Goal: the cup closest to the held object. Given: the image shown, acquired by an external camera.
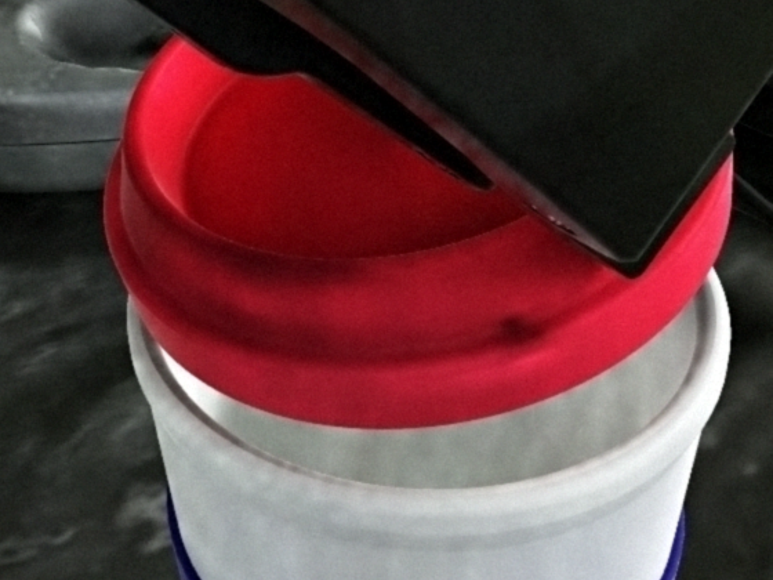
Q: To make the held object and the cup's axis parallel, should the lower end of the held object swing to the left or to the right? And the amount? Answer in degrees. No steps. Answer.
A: 9° left
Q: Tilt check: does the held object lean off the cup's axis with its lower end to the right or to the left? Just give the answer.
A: Right
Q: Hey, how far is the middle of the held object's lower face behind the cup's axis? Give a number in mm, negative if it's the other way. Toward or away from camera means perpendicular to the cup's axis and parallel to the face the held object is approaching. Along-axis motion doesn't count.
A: 6.0
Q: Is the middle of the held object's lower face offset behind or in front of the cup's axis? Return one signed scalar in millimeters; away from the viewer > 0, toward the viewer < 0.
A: 6.0
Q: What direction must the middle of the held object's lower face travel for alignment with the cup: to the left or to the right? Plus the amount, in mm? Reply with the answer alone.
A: 0.9 mm right
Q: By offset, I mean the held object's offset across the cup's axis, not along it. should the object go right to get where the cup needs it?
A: yes
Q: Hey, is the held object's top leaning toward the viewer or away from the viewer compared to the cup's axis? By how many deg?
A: 6° toward
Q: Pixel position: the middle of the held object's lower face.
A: [407, 195]
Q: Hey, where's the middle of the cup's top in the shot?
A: [413, 285]
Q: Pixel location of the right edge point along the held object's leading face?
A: [728, 161]
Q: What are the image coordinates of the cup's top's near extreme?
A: [414, 508]
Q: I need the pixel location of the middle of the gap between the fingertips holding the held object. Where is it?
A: [454, 108]
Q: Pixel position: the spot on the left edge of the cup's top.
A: [128, 279]
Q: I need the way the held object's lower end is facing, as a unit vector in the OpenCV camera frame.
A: [0.30, 0.75, 0.59]
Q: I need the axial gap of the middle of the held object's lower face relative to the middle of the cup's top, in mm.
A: 12.8
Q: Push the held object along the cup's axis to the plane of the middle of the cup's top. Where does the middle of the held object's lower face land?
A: [407, 260]
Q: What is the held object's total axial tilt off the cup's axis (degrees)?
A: 11
